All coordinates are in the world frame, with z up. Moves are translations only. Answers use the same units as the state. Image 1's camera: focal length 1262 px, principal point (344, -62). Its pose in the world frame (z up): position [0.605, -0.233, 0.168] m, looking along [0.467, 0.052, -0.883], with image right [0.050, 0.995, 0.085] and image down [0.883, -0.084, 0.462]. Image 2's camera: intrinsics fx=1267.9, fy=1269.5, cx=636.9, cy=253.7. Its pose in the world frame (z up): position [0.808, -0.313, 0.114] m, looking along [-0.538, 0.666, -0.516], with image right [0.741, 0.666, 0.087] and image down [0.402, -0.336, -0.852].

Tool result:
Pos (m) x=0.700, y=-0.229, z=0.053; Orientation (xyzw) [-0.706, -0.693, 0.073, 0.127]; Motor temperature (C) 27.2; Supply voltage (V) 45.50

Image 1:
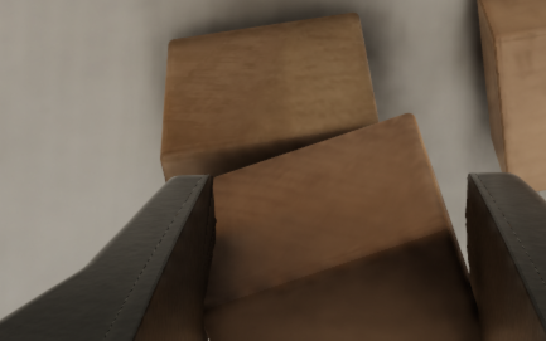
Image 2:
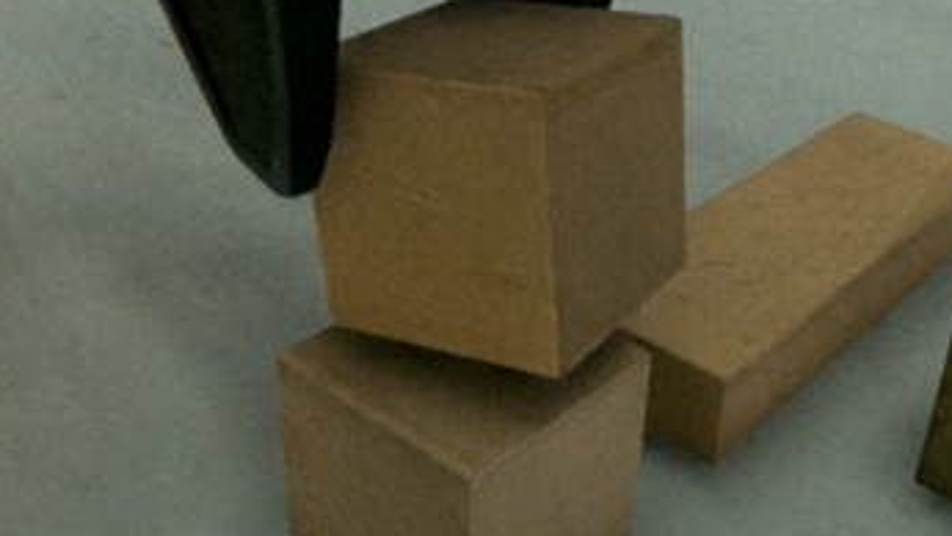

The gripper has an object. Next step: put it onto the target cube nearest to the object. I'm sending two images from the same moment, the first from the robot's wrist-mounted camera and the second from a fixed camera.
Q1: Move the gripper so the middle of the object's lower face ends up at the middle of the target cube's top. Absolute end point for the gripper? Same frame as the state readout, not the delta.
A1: x=0.701, y=-0.237, z=0.049
